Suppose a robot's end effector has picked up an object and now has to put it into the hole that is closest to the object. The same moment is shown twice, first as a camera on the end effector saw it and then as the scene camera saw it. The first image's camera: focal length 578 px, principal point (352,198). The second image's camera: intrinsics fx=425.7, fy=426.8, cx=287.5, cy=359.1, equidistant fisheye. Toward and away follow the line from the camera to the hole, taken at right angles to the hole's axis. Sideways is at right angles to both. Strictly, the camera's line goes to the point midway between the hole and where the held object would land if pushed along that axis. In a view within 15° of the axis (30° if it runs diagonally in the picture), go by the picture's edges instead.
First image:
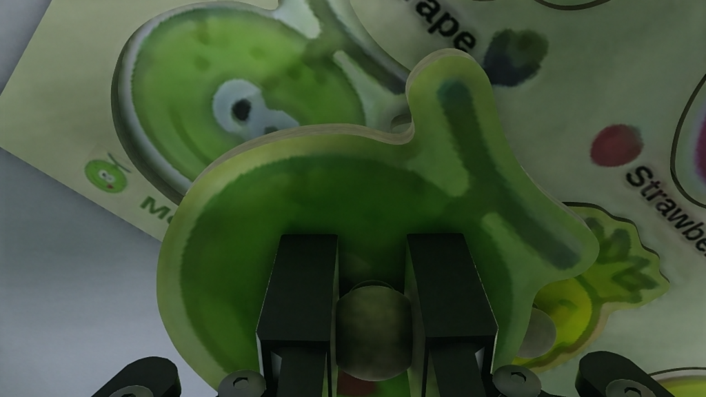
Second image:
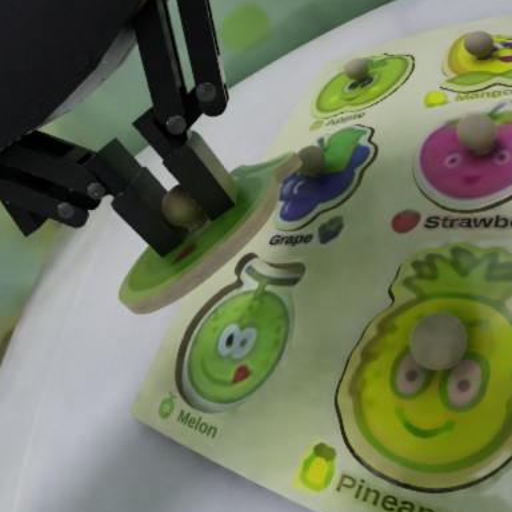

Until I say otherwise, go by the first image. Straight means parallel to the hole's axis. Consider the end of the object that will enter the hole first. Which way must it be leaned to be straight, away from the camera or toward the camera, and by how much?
Toward the camera, 13°

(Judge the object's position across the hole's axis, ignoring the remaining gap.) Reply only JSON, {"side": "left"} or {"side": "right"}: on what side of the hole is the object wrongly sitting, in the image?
{"side": "right"}

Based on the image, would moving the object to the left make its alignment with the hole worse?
No

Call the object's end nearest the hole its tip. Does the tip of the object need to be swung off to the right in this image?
Yes.

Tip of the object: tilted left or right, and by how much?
Left by 2°

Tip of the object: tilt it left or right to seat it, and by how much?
Right by 2°
